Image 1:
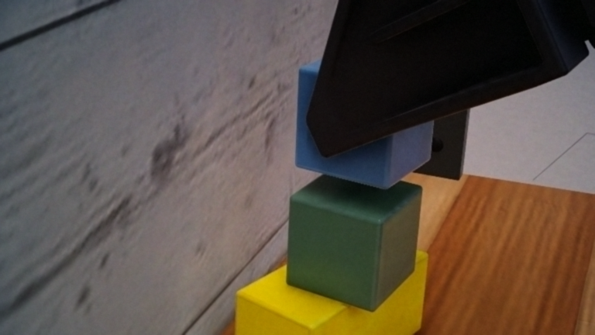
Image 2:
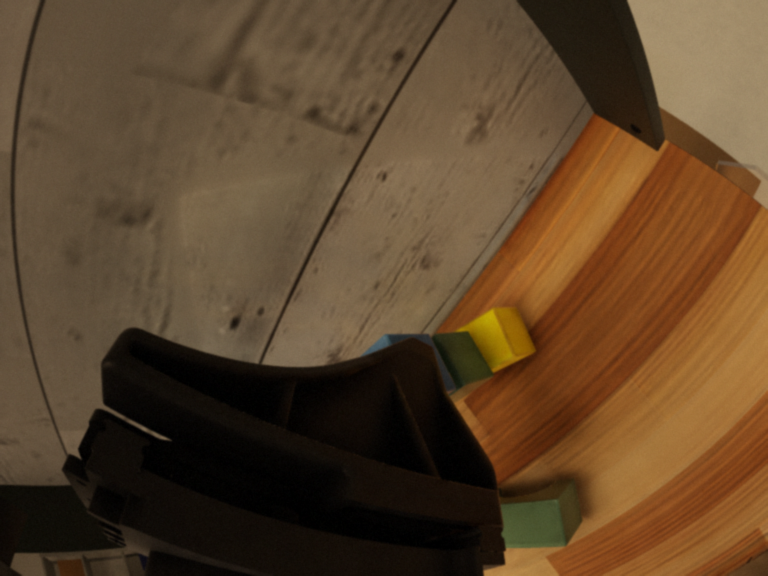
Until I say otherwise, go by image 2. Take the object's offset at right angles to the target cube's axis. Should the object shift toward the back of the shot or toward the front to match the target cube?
Toward the back

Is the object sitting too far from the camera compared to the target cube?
No

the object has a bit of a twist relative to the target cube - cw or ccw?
cw

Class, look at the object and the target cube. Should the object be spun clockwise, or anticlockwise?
anticlockwise

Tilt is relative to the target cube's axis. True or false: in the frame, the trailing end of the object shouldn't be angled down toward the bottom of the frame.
False

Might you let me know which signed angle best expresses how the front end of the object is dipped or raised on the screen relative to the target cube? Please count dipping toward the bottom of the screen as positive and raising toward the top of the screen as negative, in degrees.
+1.8°
